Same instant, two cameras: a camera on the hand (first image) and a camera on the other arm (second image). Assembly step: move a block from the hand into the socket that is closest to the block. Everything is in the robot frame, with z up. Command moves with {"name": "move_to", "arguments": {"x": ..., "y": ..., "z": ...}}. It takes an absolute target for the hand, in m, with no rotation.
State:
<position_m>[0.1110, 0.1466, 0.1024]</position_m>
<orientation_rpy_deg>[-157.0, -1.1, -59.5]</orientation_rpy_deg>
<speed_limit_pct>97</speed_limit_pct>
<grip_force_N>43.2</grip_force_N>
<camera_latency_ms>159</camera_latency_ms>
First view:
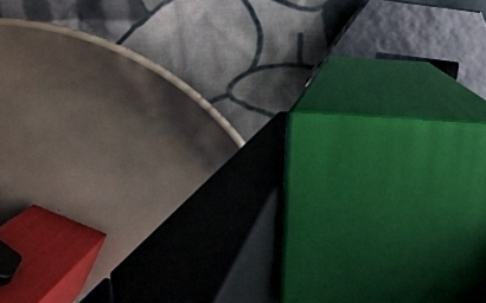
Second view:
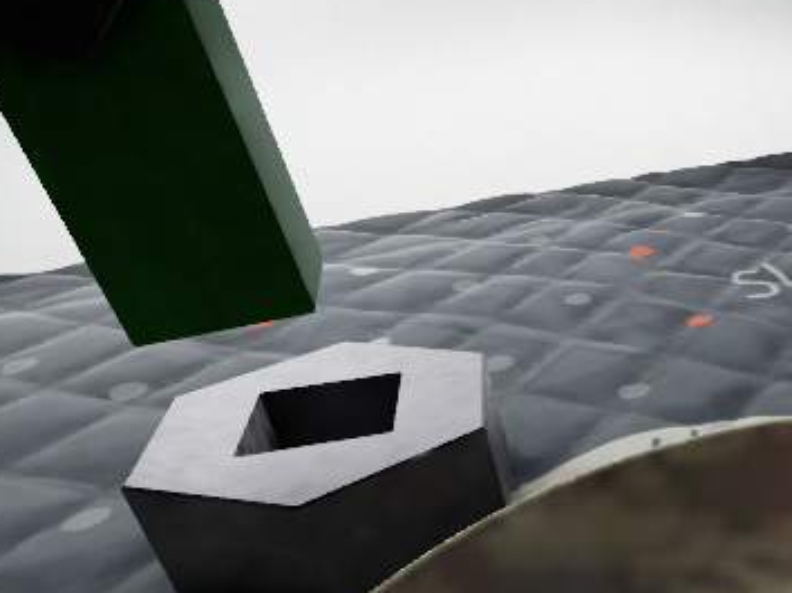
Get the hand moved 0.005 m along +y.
{"name": "move_to", "arguments": {"x": 0.1110, "y": 0.1516, "z": 0.1024}}
